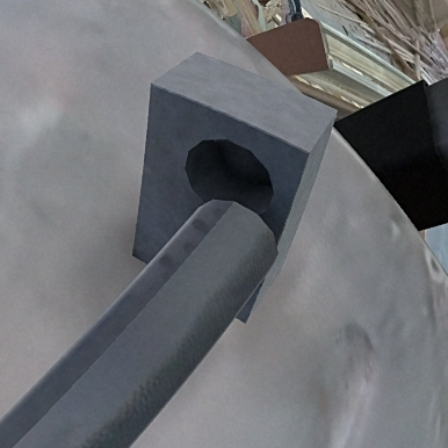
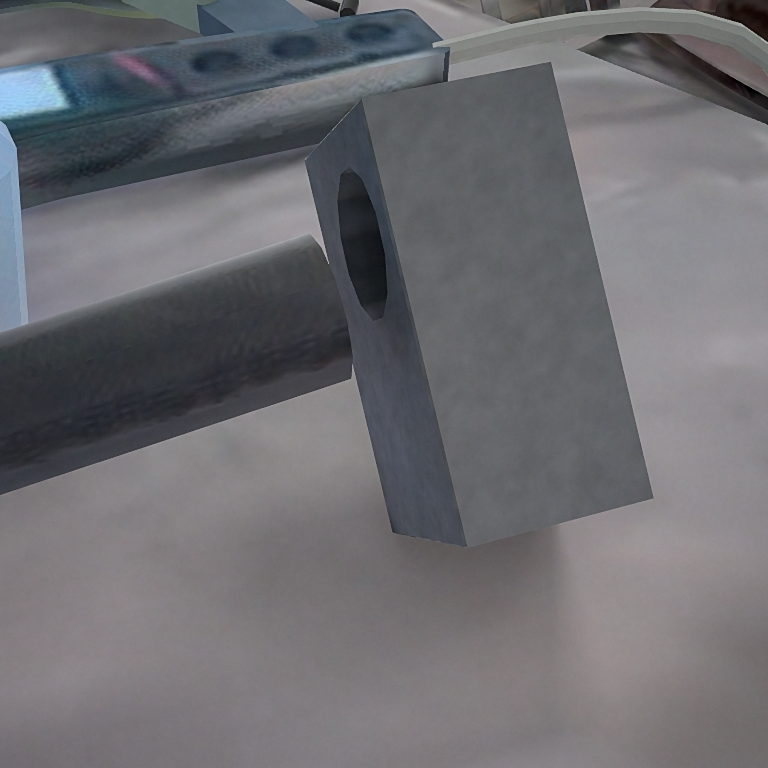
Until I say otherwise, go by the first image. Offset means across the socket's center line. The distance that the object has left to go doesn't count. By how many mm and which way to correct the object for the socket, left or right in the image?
17.0 mm left

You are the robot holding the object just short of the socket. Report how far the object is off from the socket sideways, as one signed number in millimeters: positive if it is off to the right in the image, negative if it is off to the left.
+17.0 mm

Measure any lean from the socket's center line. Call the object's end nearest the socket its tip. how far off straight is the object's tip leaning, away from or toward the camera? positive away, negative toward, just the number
-5°

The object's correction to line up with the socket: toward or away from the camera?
Toward

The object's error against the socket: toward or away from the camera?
Away
